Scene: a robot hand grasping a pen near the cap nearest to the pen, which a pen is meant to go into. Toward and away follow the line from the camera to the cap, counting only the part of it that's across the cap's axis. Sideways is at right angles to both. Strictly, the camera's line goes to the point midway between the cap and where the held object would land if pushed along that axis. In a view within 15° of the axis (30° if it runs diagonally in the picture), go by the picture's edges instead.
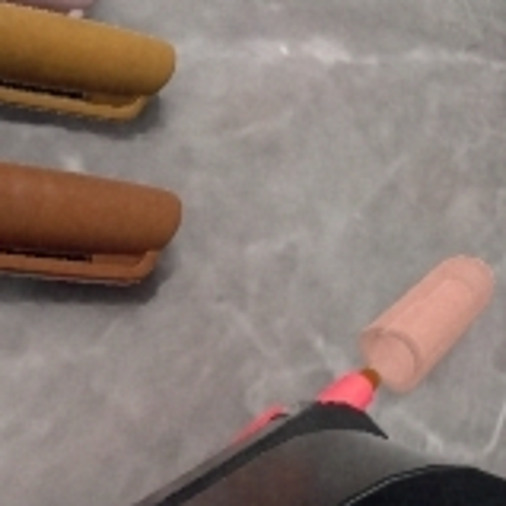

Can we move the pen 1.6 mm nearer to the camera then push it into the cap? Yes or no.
No. Swing the pen's tail end 4 degrees further from the camera, pivoting on its leading end. Then make that move, and push it straight in.
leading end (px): (377, 372)
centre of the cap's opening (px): (391, 358)
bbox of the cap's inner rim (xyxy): [369, 334, 413, 381]
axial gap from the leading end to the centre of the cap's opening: 3.9 mm
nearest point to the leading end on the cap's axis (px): (381, 368)
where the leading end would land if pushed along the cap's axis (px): (387, 362)
